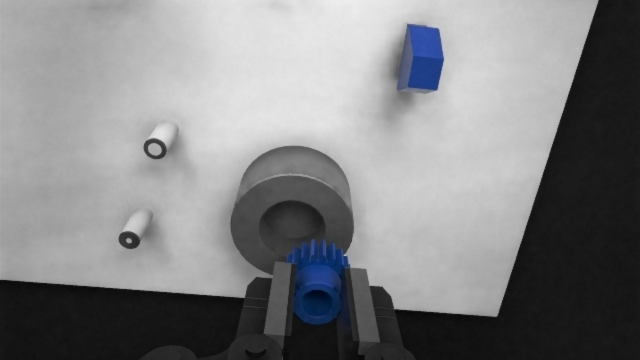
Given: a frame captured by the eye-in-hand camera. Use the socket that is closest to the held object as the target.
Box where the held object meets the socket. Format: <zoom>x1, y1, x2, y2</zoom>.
<zoom>200, 140, 420, 360</zoom>
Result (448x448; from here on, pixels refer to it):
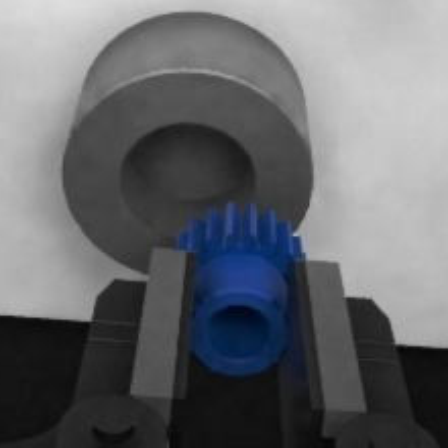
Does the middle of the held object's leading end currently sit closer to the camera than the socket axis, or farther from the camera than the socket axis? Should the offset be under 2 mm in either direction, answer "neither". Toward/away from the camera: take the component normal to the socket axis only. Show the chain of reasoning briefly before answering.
Leading end at x=238, y=262, socket at x=187, y=182
Gap along the axis ≈ 13.1 mm
Pushed straight in, it lands at x=238, y=217
Its miss has a component of 33.6 px farther from the camera
Scale that way ≈ 4.8 px/mm
Offset = 33.6 / 4.8 = 7.0 mm
Final answer: Farther
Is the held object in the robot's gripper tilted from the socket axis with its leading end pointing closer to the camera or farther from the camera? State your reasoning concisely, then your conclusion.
Leading end at x=238, y=262
20 mm back along its center line: x=238, y=330
If it were straight, that would be at x=238, y=342
The difference has a component of 11.3 px closer to the camera
At about 5.24 px/mm, that's 11.3 / 5.24 = 2.2 mm
Its tail end leans asin(2.2 / 20) = 6° that way, so its leading end points farther from the camera
Final answer: Farther
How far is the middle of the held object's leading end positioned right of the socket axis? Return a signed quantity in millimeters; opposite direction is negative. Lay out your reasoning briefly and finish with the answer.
Leading end at x=238, y=262, socket at x=187, y=182
Gap along the axis ≈ 13.1 mm
Pushed straight in, it lands at x=238, y=217
Its miss has a component of 51.6 px right
Scale that way ≈ 5.71 px/mm
Offset = 51.6 / 5.71 = 9.0 mm
Final answer: 9.0
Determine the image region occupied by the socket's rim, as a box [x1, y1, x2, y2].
[119, 122, 256, 238]
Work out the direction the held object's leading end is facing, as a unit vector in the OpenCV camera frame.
[-0.01, -0.36, 0.93]
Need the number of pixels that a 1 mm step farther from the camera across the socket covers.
4.9
